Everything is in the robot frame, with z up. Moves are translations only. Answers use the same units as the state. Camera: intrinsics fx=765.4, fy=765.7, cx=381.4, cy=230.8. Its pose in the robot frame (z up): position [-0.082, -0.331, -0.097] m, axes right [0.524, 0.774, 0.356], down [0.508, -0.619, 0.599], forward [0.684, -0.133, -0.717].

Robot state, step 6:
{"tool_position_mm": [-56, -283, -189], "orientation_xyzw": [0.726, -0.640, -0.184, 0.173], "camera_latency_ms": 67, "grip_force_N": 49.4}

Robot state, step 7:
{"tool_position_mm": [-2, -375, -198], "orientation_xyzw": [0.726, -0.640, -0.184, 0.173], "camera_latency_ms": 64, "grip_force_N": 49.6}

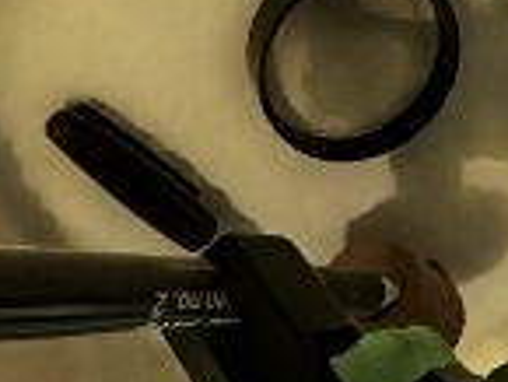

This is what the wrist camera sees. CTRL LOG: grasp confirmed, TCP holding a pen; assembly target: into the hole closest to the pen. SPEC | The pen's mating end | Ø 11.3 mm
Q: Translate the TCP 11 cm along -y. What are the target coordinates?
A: [-2, -485, -198]

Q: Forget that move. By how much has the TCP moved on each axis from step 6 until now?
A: [54, -92, -9]

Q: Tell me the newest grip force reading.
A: 49.6 N

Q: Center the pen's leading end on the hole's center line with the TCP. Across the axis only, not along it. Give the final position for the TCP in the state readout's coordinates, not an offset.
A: [-4, -381, -204]
